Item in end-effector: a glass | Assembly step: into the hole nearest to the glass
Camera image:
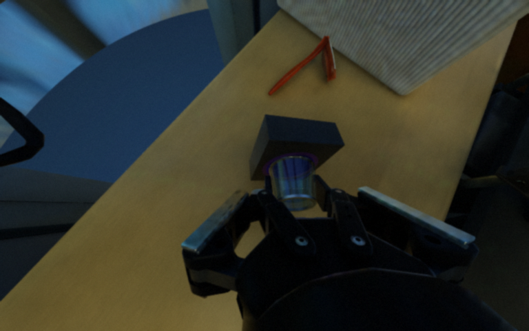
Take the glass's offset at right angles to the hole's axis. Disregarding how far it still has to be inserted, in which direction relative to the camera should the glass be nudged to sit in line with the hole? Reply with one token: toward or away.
away

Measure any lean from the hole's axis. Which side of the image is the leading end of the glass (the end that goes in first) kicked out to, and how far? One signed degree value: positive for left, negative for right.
-5°

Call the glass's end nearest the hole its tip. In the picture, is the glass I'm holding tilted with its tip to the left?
No

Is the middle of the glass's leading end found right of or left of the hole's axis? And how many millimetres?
1.4 mm right

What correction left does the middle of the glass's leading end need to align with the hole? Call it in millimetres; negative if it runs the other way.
1.4

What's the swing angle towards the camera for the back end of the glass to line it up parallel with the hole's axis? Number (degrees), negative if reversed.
-8

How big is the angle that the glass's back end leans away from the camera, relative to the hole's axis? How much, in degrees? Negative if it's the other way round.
-8

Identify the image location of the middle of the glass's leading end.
[291, 169]

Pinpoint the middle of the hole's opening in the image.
[289, 167]

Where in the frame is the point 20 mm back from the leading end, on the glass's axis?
[293, 185]

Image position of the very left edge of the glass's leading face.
[269, 172]

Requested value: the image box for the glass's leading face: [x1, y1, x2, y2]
[268, 155, 315, 180]

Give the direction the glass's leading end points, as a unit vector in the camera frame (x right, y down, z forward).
[0.00, -0.82, 0.57]

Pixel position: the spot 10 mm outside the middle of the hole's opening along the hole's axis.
[291, 175]

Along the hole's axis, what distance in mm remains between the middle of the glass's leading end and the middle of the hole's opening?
6.8 mm

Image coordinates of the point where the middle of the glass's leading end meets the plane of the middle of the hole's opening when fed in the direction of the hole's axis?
[290, 163]
